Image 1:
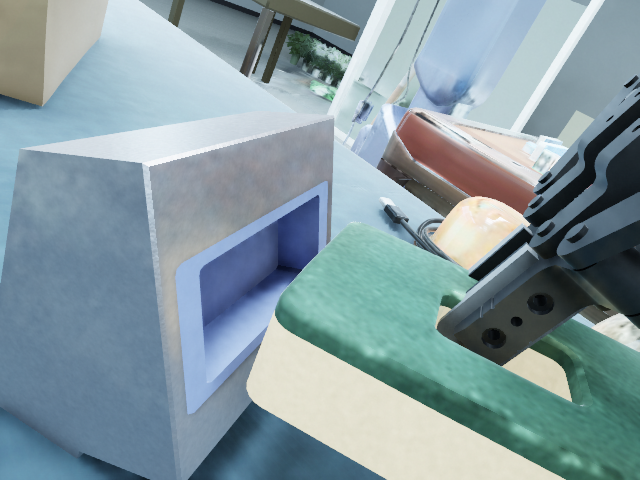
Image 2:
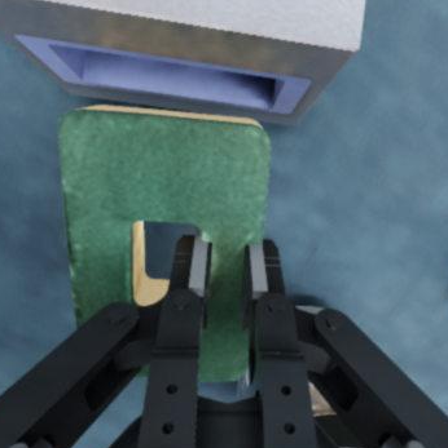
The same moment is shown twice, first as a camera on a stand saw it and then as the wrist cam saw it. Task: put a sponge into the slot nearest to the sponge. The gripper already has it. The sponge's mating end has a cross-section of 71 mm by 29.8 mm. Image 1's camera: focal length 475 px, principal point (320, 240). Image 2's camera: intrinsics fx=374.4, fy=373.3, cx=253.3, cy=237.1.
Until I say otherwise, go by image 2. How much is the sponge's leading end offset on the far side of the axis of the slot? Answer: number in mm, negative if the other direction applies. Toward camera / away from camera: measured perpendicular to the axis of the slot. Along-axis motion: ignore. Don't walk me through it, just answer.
+3

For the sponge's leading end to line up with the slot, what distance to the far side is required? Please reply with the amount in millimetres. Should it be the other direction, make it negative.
-3

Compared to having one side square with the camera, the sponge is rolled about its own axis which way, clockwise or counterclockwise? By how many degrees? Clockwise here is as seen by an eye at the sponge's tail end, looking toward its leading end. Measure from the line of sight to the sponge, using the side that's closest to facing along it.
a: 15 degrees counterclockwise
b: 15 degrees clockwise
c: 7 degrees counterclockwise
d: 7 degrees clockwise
c

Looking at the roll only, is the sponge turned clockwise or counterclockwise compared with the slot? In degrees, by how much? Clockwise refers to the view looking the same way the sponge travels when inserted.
1 degree clockwise

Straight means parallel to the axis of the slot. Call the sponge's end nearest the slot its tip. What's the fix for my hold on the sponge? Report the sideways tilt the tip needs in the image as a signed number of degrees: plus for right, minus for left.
5°

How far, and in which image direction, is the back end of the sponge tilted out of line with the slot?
5° to the right

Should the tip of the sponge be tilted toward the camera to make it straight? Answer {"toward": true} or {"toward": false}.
{"toward": false}

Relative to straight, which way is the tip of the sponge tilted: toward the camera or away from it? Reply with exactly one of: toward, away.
toward

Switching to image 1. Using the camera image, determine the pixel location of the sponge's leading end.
(304, 289)

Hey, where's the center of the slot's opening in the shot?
(273, 272)

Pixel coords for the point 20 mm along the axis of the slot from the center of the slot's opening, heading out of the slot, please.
(335, 284)

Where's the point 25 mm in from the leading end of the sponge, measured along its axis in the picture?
(380, 327)

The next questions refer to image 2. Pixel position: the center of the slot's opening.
(175, 81)

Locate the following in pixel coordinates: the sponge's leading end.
(173, 113)

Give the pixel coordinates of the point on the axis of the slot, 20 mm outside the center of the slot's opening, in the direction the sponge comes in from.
(169, 138)

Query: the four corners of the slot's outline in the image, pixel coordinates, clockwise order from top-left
(45, 43), (285, 80), (271, 109), (83, 82)

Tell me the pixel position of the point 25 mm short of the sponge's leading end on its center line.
(172, 181)

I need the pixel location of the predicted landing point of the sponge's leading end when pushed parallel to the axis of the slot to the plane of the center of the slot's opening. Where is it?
(176, 84)

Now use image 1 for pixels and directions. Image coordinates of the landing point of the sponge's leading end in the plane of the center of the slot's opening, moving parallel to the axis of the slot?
(273, 282)

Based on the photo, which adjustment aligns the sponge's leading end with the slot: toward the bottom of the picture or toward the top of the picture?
up
